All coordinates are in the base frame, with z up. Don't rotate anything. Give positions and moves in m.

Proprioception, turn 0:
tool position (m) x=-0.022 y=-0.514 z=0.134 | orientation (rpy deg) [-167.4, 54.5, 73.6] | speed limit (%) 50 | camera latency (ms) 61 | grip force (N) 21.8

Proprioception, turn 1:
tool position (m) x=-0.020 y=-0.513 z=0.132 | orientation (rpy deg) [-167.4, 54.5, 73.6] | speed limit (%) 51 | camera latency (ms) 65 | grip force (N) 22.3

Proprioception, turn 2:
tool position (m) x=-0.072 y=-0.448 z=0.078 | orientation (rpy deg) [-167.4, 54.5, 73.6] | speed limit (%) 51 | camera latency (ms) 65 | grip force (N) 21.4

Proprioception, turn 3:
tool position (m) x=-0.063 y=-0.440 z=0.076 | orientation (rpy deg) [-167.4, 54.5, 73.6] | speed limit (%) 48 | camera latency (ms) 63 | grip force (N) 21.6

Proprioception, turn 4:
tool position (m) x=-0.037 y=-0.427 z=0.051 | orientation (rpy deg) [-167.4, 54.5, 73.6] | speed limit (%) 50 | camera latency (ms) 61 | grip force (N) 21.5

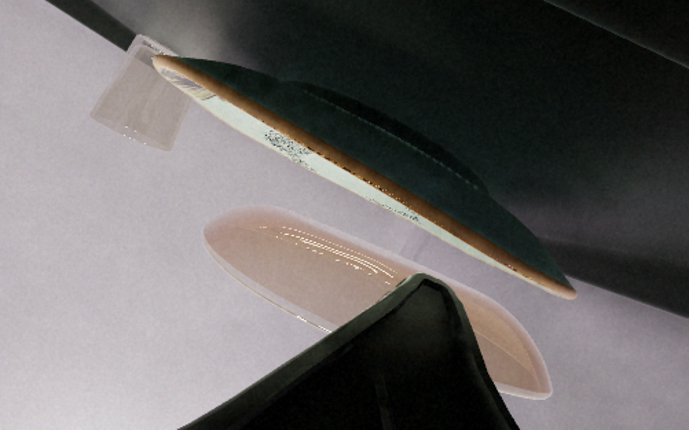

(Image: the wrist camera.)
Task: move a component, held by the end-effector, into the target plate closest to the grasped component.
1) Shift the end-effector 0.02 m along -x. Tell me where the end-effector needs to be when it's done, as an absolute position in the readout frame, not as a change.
x=-0.057 y=-0.427 z=0.051
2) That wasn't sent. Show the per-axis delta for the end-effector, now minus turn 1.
x=-0.017 y=0.086 z=-0.081
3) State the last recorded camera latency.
61 ms
